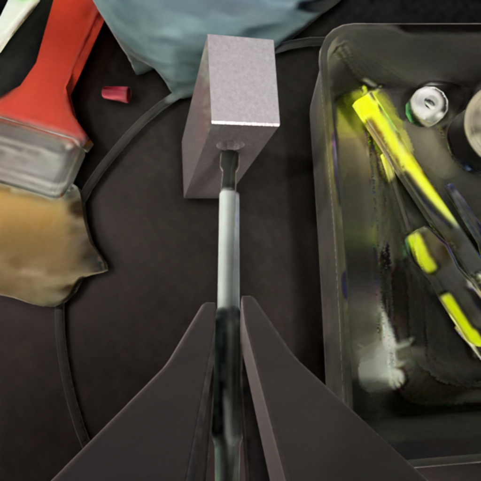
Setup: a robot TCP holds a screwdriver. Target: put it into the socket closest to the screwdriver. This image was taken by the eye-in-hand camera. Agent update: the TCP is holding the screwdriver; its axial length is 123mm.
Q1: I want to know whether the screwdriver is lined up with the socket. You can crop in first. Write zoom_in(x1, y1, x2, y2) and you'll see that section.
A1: zoom_in(180, 100, 310, 230)
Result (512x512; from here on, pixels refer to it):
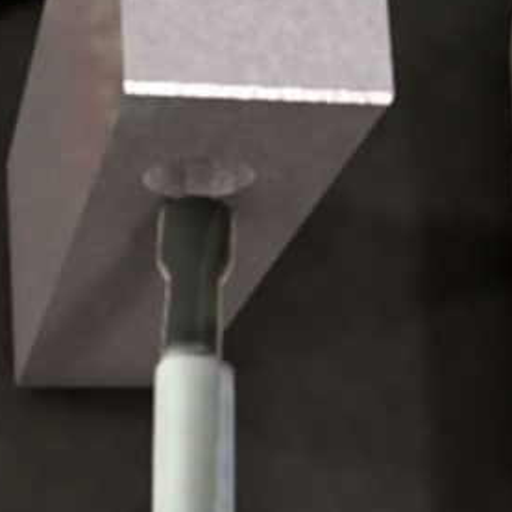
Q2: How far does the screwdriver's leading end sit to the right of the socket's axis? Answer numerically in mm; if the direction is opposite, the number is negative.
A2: -0.2
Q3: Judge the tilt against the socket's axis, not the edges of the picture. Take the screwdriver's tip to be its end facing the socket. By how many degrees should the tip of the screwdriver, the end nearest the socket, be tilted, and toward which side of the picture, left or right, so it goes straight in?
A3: 3° to the left
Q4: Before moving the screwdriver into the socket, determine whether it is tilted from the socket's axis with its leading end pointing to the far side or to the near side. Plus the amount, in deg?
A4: far side, 12 degrees
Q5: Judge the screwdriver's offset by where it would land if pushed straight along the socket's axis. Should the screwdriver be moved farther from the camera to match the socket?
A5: No
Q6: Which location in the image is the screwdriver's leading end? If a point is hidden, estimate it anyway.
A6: (197, 210)
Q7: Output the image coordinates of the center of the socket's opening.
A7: (198, 178)
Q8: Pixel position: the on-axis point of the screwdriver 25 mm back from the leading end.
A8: (194, 497)
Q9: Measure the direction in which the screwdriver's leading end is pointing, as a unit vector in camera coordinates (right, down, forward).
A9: [0.00, -0.93, 0.36]
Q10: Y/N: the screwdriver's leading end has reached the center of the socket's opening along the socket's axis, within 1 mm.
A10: yes
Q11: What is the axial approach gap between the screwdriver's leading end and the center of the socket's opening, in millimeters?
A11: 1.0 mm
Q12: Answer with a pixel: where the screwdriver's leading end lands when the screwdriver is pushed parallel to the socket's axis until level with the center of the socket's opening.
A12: (196, 198)
